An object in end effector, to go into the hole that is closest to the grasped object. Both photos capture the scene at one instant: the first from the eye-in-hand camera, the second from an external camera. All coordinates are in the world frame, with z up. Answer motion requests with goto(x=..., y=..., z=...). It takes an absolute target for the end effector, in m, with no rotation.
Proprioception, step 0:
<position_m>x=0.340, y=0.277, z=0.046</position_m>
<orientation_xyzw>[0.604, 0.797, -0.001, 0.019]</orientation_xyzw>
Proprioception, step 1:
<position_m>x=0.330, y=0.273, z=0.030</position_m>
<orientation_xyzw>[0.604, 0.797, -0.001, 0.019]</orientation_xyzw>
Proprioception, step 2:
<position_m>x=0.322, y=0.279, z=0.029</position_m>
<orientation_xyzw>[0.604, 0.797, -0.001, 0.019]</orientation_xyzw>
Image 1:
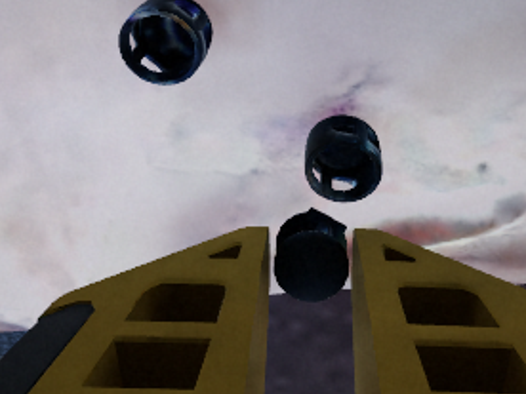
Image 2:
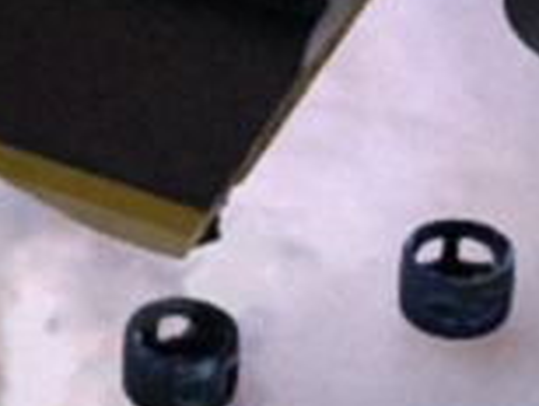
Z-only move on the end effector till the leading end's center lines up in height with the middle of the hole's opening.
goto(x=0.322, y=0.279, z=0.015)

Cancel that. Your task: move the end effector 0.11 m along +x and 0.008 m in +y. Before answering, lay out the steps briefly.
Now at x=0.322, y=0.279, z=0.029
Move by x=0.110, y=0.008, z=0.000
x: 0.322 + 0.110 = 0.432
y: 0.279 + 0.008 = 0.287
z: 0.029 + 0.000 = 0.029
So: goto(x=0.432, y=0.287, z=0.029)
